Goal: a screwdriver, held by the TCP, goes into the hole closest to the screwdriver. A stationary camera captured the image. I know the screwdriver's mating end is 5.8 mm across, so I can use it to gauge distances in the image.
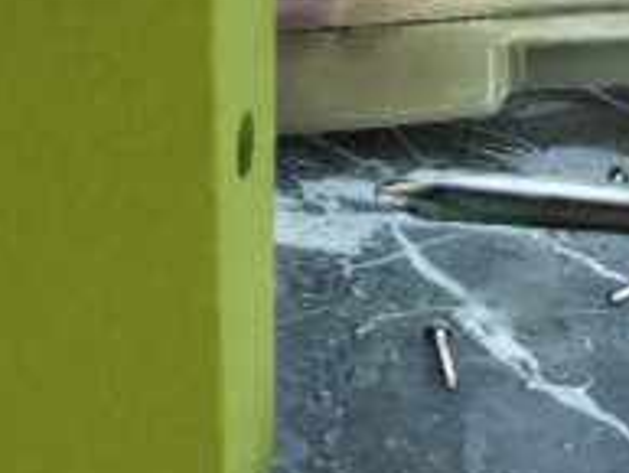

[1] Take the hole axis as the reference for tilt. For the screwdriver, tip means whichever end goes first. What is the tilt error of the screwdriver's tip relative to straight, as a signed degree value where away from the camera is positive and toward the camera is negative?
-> -7°
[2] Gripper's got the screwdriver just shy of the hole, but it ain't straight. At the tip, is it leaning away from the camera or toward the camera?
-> Toward
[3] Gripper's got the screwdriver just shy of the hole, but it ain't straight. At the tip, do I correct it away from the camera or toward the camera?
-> Away
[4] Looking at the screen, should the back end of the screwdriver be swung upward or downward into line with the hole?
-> downward
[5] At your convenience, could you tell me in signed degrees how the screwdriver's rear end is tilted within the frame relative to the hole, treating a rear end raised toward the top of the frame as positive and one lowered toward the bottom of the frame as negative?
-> +2°
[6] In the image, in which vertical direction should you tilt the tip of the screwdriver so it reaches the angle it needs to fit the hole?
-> Up
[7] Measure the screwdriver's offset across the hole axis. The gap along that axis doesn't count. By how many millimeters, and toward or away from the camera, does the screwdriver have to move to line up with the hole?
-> 6.5 mm away from the camera.
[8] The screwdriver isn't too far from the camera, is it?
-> No, it isn't.
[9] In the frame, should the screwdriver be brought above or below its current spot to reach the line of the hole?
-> Above
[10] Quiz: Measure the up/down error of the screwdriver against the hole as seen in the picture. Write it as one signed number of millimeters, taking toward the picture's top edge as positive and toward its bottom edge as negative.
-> -3.5 mm
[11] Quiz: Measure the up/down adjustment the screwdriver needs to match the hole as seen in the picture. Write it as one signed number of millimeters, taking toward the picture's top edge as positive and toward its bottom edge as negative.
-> +3.5 mm
